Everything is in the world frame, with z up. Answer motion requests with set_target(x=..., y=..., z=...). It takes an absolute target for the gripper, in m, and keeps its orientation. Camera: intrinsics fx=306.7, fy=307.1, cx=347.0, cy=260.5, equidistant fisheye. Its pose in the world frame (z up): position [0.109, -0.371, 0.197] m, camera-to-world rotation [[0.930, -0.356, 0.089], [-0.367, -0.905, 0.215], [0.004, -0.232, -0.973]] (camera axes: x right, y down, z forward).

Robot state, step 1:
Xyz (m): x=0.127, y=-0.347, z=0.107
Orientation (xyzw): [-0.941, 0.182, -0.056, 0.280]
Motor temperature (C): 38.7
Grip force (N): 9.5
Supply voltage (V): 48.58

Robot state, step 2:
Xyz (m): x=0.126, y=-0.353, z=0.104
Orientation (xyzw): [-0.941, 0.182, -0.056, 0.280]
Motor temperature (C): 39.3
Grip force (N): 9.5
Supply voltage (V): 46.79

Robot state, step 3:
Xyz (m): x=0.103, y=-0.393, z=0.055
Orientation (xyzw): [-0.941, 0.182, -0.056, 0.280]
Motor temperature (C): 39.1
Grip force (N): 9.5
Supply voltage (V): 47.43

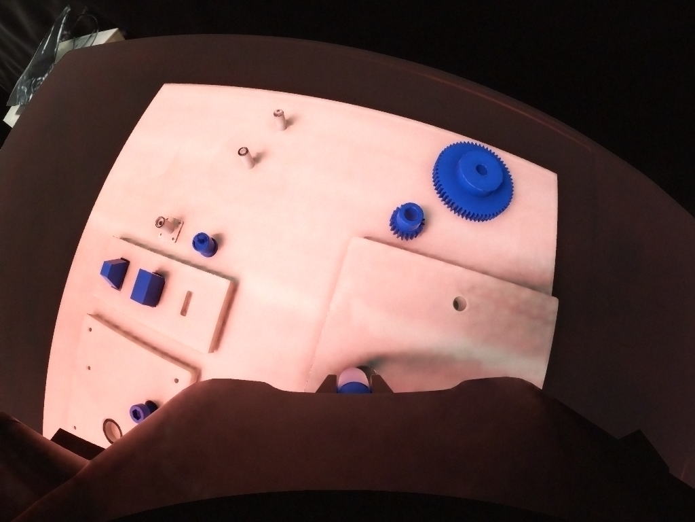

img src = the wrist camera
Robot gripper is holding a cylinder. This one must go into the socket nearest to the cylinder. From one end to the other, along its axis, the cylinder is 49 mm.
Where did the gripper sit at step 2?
x=0.126, y=-0.353, z=0.104
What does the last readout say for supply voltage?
47.43 V
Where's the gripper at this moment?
x=0.103, y=-0.393, z=0.055
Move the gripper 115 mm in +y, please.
set_target(x=0.103, y=-0.278, z=0.055)
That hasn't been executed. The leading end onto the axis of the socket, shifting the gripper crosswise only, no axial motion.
set_target(x=0.109, y=-0.395, z=0.055)
